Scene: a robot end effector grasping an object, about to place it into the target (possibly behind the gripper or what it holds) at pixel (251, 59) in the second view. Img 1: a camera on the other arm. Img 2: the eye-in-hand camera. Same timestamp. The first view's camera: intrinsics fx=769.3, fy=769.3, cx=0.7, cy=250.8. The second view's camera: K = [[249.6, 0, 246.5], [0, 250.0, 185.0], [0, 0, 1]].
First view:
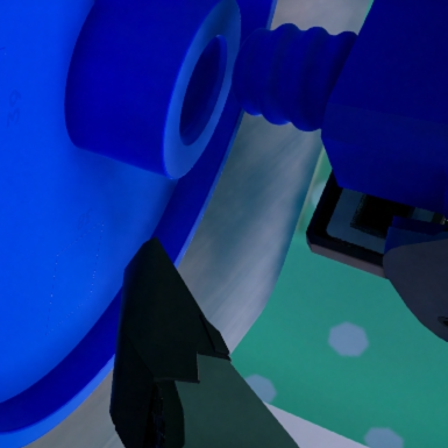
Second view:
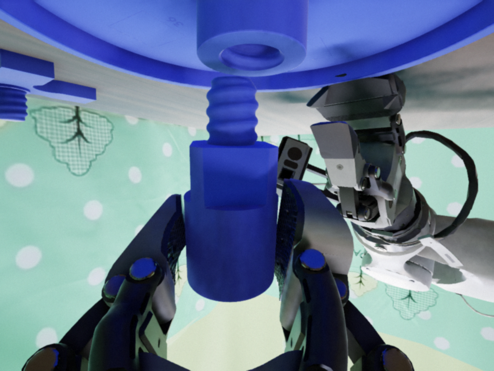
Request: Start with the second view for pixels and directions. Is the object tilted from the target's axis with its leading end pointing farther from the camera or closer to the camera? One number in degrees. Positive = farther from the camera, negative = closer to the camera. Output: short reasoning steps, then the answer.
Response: If it were straight, the object would be seen about 73° from end-on
It's seen about 82° from end-on
Its rear end leans 82 - 73 = 9° farther from the camera, so its leading end points closer to the camera
So: -9
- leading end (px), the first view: (246, 66)
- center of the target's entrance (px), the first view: (203, 91)
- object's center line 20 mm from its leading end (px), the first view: (334, 82)
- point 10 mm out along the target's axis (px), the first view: (244, 102)
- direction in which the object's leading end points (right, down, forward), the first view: [-0.75, -0.31, 0.58]
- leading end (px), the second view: (232, 79)
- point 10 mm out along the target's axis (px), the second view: (251, 84)
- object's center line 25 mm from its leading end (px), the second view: (231, 140)
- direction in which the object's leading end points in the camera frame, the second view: [0.02, -0.97, -0.25]
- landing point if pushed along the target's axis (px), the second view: (232, 60)
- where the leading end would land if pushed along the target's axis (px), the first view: (215, 58)
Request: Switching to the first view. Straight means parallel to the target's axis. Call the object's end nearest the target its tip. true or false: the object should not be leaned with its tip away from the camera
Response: true
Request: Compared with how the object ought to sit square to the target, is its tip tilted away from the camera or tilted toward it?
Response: Away from the camera
